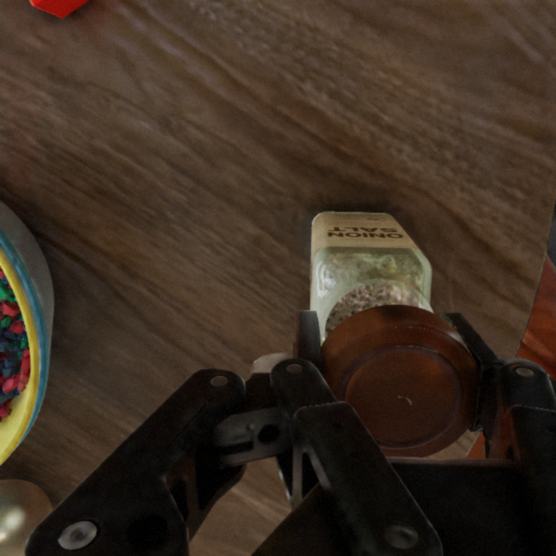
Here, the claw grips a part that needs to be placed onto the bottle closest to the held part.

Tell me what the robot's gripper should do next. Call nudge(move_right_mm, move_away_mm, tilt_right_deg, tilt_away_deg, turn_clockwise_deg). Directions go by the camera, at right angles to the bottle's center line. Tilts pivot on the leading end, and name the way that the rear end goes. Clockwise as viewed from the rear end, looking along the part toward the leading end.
nudge(-0.4, -3.7, 0, -4, 0)
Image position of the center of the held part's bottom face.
(391, 373)
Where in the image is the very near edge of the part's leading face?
(370, 307)
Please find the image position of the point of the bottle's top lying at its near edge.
(360, 280)
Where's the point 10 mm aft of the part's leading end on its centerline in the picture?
(397, 393)
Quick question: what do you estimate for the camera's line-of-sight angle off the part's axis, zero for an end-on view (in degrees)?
34
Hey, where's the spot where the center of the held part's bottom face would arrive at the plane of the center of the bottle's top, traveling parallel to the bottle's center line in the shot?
(381, 343)
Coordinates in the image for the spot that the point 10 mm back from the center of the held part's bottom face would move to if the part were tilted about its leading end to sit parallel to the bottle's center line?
(396, 391)
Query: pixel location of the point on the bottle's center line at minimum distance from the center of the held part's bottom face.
(386, 363)
